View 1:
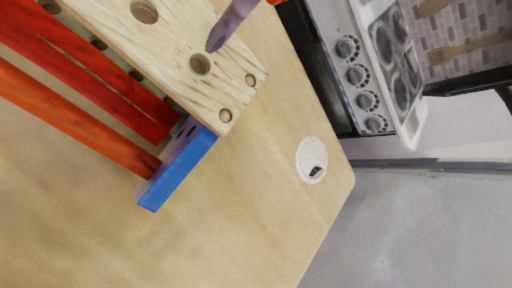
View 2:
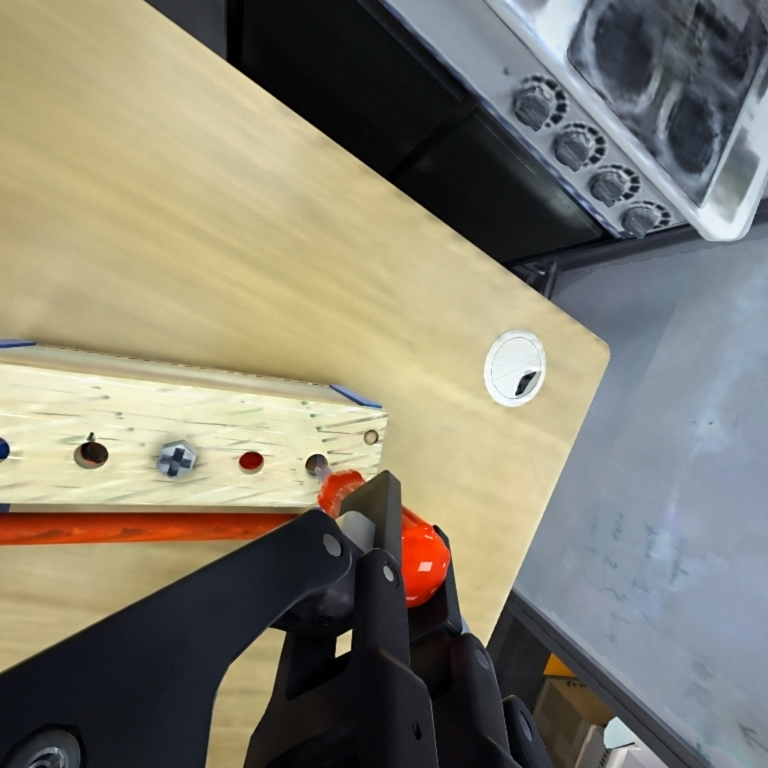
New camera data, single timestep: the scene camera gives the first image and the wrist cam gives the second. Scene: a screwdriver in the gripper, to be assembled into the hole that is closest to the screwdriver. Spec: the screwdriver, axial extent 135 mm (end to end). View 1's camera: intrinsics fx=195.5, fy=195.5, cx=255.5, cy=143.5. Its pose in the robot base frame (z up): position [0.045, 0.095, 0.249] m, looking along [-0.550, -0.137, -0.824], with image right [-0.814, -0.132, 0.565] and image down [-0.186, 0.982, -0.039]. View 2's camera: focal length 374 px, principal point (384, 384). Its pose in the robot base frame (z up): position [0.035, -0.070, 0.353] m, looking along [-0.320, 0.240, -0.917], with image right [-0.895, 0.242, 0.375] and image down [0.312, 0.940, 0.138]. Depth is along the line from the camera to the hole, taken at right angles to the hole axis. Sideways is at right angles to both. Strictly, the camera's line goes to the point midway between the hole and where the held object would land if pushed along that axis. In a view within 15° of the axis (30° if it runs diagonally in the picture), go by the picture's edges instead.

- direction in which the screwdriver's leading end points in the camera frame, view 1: [-0.60, 0.16, 0.78]
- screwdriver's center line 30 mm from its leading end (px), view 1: (232, 18)

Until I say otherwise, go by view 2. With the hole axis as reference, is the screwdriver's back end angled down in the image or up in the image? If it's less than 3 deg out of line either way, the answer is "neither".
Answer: up
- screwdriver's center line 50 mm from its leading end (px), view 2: (340, 491)
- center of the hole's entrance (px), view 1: (200, 63)
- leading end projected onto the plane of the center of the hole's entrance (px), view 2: (314, 461)
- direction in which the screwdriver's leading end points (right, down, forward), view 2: [-0.37, -0.01, 0.93]

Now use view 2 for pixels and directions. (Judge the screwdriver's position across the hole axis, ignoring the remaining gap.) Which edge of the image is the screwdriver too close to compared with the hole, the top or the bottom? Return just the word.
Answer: top

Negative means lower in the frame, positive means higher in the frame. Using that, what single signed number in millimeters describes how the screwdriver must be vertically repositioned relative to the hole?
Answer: -2 mm
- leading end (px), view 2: (319, 469)
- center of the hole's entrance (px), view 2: (316, 464)
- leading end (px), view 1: (208, 50)

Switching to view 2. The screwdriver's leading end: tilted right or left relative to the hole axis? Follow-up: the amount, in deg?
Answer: 0 deg

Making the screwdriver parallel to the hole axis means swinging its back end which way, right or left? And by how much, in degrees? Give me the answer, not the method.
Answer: 0 deg
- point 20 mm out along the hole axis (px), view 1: (211, 50)
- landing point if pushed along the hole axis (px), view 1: (200, 59)
